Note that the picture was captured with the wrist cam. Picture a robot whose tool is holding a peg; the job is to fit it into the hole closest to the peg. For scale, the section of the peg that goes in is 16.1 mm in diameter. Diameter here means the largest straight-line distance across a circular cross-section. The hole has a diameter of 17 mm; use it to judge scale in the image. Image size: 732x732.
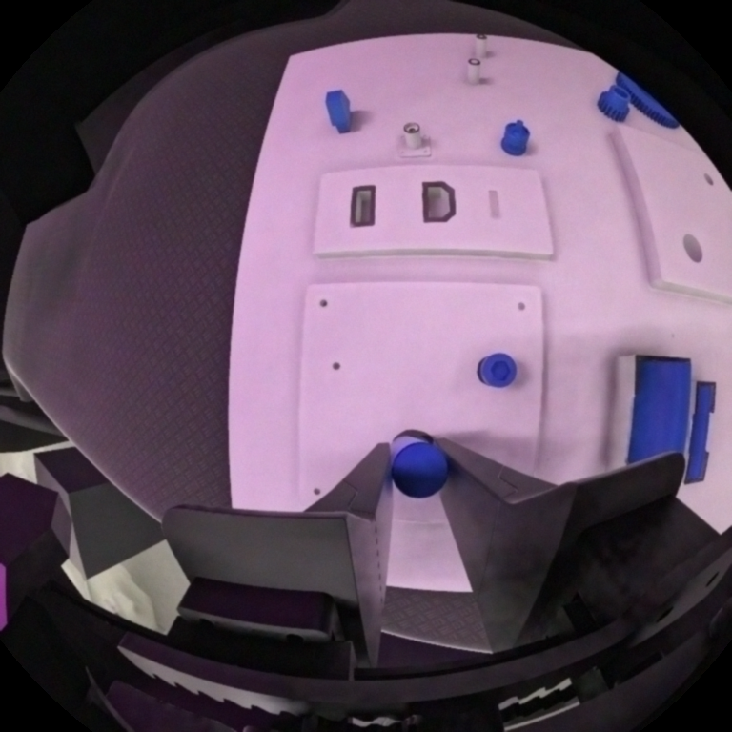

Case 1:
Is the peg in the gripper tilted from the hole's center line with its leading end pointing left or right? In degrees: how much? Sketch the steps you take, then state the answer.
Leading end at (406, 454)
30 mm back along its center line: (413, 462)
If it were straight, that would be at (397, 475)
The difference has a component of 14.9 px right
At about 2.94 px/mm, that's 14.9 / 2.94 = 5.1 mm
Its tail end leans asin(5.1 / 30) = 10° that way, so its leading end points left
Answer: left, 10°
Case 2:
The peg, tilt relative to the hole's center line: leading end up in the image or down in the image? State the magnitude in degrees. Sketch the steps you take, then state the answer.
Leading end at (406, 454)
30 mm back along its center line: (413, 462)
If it were straight, that would be at (397, 475)
The difference has a component of 12.9 px up in the image
At about 2.78 px/mm, that's 12.9 / 2.78 = 4.6 mm
Its tail end leans asin(4.6 / 30) = 9° that way, so its leading end points down in the image
Answer: down, 9°
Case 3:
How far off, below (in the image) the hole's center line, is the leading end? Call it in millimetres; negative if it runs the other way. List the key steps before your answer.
Leading end at (406, 454), hole at (413, 454)
Gap along the axis ≈ 2.8 mm
Pushed straight in, it lands at (406, 452)
Its miss has a component of 1.1 px up in the image
Scale that way ≈ 2.18 px/mm
Offset = 1.1 / 2.18 = 0.5 mm
Answer: -0.5
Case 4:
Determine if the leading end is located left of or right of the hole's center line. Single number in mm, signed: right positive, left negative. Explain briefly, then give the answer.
Leading end at (406, 454), hole at (413, 454)
Gap along the axis ≈ 2.8 mm
Pushed straight in, it lands at (406, 452)
Its miss has a component of 7.1 px left
Scale that way ≈ 2.26 px/mm
Offset = 7.1 / 2.26 = 3.1 mm
Answer: -3.1
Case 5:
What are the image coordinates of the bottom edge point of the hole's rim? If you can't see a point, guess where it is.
(413, 472)
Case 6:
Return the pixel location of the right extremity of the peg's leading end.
(424, 454)
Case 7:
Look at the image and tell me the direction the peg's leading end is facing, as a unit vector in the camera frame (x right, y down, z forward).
[0.05, 0.18, 0.98]
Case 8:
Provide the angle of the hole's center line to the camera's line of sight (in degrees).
15°
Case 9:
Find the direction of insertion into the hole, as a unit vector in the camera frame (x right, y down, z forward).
[0.22, 0.03, 0.98]
